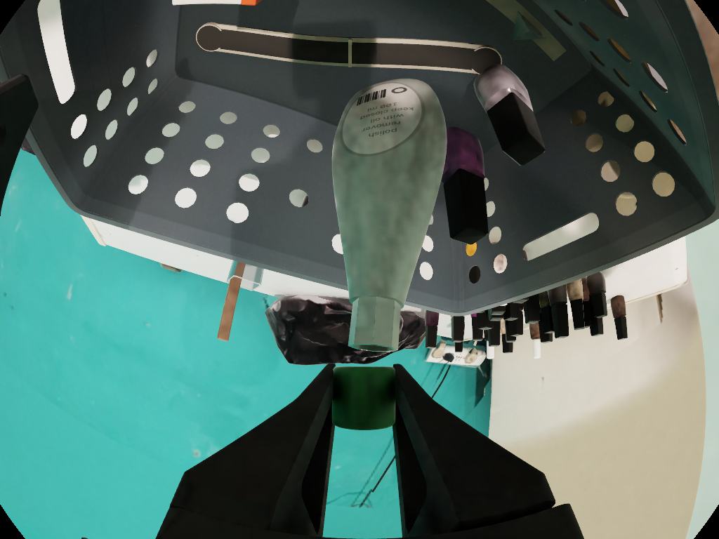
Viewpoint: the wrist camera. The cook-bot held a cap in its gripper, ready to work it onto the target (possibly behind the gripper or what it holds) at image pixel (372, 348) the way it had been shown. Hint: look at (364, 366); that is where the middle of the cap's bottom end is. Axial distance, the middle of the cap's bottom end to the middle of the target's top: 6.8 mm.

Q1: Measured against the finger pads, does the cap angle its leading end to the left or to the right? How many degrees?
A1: 0°
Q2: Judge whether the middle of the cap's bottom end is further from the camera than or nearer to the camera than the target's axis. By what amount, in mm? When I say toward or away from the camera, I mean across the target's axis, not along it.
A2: Unclear from this view: probably between 3 mm nearer and 8 mm further. A closer look or another angle would help.
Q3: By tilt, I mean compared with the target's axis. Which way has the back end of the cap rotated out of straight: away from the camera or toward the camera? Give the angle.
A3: Away from the camera, 4°
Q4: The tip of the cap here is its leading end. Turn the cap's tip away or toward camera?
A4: away
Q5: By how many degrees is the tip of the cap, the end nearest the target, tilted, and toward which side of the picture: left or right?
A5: 5° to the left
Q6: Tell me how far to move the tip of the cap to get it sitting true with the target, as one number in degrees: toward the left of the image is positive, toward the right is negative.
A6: -5°
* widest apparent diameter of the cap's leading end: 62 px
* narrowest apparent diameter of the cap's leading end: 1 px
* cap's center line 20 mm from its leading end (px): (363, 419)
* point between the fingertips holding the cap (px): (364, 375)
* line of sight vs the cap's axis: 90°
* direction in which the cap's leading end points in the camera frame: [0.01, -0.95, 0.33]
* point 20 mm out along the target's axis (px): (367, 403)
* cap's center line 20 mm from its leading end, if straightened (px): (358, 420)
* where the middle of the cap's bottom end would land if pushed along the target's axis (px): (365, 348)
